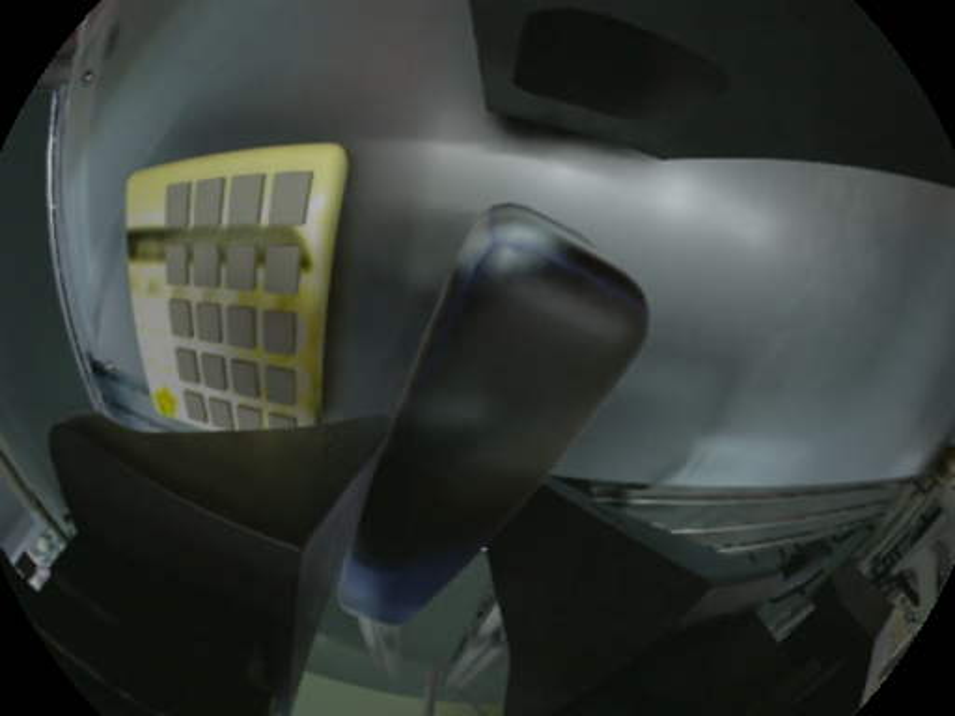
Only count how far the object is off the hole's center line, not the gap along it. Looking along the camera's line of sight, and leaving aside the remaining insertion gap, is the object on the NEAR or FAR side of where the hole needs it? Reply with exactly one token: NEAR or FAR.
NEAR

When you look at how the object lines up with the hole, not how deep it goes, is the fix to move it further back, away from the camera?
Yes

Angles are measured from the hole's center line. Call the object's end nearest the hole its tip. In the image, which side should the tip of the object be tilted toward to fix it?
Left

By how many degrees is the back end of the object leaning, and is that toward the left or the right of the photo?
13°, toward the left.
